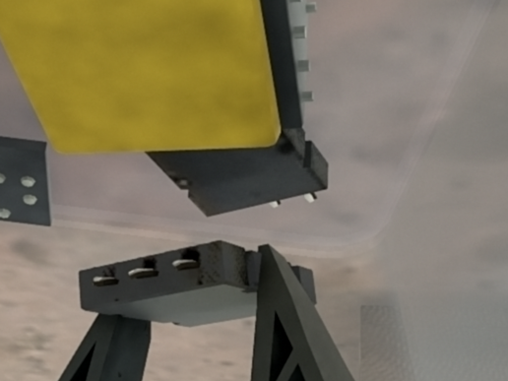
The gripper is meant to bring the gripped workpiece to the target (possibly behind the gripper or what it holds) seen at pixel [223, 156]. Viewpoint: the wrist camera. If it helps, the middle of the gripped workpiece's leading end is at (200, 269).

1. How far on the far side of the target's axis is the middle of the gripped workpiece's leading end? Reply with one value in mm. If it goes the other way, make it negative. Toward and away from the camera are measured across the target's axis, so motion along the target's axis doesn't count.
-1

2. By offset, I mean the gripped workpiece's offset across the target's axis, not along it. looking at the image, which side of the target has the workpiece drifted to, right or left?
left

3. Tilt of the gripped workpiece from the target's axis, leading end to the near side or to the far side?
near side

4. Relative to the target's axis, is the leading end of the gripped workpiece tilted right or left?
left

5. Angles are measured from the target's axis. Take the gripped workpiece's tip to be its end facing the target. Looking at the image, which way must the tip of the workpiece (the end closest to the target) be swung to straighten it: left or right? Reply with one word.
right

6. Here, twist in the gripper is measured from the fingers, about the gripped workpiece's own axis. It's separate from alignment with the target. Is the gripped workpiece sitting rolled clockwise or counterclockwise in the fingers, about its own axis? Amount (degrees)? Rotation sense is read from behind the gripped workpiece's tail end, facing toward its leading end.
0.3° counterclockwise

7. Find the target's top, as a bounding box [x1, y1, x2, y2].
[111, 79, 329, 219]

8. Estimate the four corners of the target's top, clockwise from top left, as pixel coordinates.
(111, 120), (244, 79), (329, 190), (206, 219)

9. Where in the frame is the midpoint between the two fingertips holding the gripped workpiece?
(200, 266)

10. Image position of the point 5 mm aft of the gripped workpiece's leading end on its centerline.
(204, 308)

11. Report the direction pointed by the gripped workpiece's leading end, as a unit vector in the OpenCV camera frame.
[-0.08, -0.97, 0.24]

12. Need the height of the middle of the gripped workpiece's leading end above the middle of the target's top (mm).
18

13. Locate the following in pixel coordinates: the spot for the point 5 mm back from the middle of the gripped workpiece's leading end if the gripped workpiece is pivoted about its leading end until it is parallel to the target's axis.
(197, 304)

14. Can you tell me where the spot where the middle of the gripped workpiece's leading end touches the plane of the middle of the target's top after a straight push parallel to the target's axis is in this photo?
(212, 153)
